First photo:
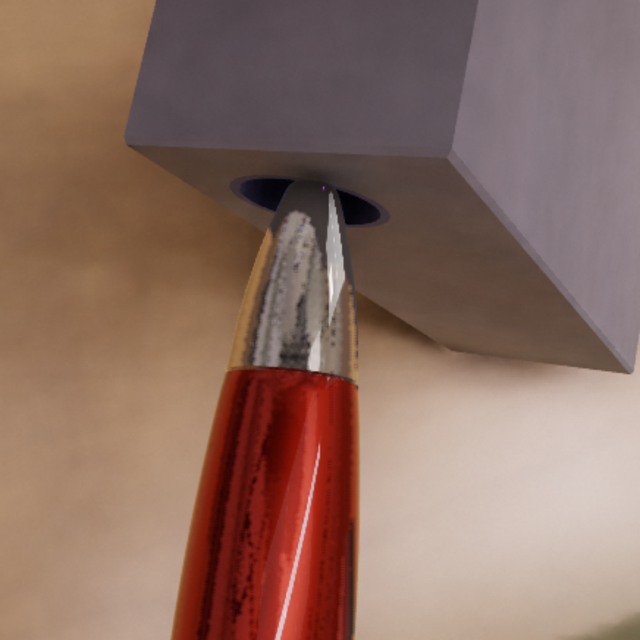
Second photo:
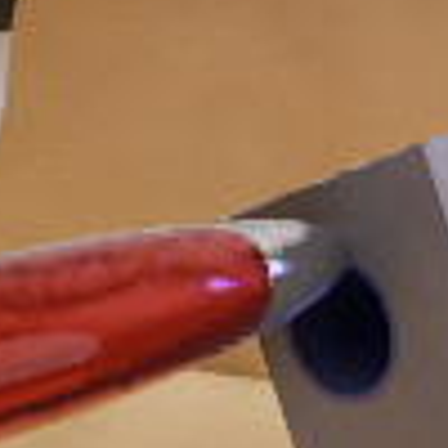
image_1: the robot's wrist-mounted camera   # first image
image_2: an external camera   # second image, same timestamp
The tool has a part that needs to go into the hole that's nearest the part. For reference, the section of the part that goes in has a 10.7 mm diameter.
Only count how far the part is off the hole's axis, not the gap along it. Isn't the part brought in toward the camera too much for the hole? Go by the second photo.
Yes

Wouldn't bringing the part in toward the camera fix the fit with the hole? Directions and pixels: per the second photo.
No

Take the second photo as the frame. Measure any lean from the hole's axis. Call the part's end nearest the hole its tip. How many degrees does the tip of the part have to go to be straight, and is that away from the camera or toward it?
6°, toward the camera

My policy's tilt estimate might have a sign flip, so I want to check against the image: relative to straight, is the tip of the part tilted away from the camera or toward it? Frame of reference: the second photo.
The tip is tilted away from the camera.

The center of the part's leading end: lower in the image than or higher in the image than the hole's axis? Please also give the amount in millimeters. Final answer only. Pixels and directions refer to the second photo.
Higher, 6.5 mm

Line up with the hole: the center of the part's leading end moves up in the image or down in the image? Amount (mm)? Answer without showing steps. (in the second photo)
Down, 6.5 mm
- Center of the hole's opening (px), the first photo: (309, 202)
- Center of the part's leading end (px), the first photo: (313, 185)
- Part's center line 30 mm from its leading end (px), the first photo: (272, 583)
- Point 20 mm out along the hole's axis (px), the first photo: (262, 436)
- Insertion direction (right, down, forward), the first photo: [0.19, -0.97, 0.17]
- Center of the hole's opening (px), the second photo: (339, 328)
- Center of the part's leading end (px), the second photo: (338, 250)
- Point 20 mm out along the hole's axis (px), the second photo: (171, 381)
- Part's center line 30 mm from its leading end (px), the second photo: (99, 320)
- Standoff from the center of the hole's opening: 0.5 mm
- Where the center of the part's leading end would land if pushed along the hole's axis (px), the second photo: (342, 249)
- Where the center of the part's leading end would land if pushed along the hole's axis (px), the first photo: (314, 179)
